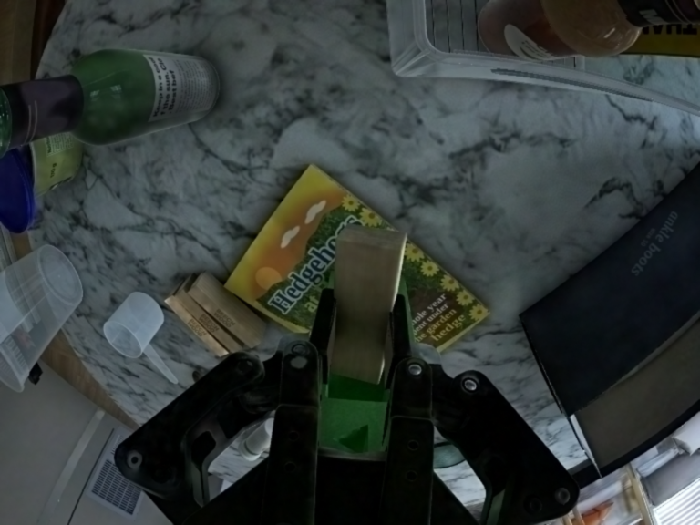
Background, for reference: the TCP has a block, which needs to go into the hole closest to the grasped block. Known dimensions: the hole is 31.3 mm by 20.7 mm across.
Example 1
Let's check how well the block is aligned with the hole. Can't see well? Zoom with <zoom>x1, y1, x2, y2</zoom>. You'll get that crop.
<zoom>240, 180, 540, 480</zoom>
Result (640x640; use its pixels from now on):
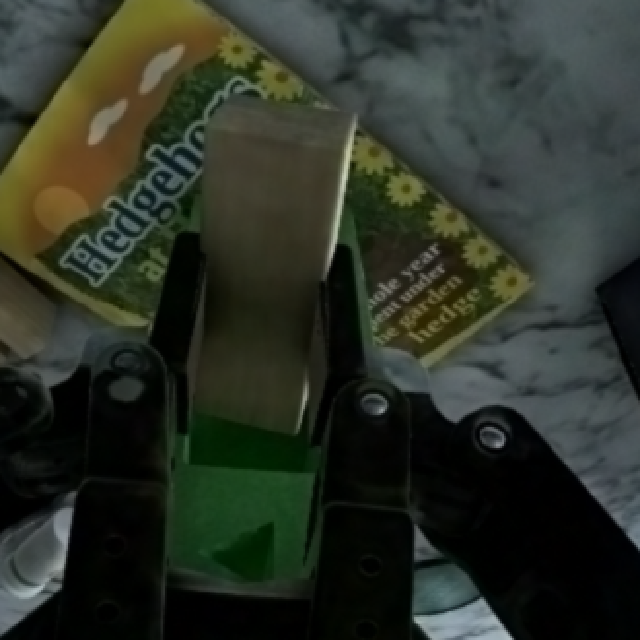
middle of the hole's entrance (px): [252, 435]
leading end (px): [252, 404]
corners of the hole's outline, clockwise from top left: [189, 398], [317, 406], [321, 473], [181, 465]
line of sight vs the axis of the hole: 39 degrees
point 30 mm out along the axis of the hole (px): [263, 344]
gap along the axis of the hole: 0.5 mm
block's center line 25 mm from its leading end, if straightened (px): [260, 329]
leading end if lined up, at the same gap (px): [253, 434]
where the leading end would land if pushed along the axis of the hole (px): [252, 405]
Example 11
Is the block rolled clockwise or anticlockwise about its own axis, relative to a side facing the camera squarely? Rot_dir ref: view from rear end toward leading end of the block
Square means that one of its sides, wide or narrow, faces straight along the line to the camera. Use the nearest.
clockwise
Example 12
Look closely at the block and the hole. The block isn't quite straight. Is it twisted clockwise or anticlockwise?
clockwise
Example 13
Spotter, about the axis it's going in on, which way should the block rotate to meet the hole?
Counterclockwise
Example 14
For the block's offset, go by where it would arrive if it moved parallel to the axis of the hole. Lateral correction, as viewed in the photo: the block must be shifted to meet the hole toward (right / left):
Right
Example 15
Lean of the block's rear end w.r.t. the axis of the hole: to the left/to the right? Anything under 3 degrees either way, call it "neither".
neither
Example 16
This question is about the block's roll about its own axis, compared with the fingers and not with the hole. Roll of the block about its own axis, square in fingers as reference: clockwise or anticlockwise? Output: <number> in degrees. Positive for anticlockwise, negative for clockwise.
-13
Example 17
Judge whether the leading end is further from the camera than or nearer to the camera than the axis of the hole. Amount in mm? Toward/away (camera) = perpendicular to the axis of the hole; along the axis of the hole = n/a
9.5 mm further
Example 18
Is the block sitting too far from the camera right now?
Yes
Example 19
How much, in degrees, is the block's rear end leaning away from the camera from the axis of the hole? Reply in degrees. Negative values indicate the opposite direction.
0
